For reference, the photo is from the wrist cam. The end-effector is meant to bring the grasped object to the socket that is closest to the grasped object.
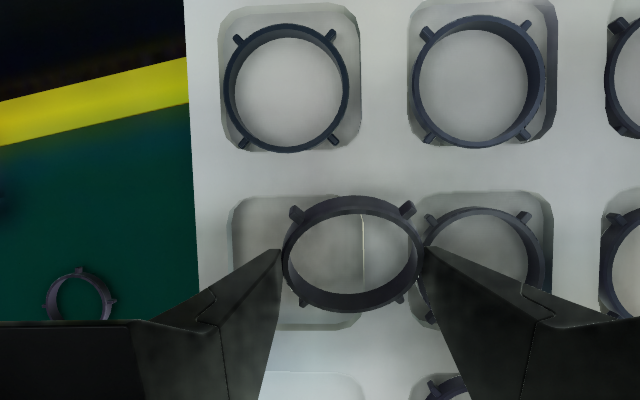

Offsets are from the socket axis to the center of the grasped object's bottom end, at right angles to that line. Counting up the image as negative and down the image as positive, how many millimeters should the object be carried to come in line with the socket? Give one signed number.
+7 mm
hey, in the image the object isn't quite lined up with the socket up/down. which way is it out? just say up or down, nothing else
up
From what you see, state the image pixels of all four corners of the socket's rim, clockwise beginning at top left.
(224, 195), (363, 193), (365, 331), (230, 331)
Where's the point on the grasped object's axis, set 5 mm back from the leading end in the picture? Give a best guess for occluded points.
(351, 261)
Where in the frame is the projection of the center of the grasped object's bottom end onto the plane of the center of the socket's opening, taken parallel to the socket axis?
(349, 244)
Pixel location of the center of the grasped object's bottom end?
(350, 251)
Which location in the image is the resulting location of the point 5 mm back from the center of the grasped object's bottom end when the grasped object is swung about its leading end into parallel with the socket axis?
(351, 254)
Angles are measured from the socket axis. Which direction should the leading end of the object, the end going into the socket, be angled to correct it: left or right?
right
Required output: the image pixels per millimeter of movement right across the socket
2.6
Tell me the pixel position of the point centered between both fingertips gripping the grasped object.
(347, 263)
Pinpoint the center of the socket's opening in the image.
(295, 263)
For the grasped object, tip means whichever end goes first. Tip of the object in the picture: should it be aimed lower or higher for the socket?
lower
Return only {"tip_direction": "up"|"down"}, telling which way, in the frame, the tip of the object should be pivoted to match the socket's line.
{"tip_direction": "down"}
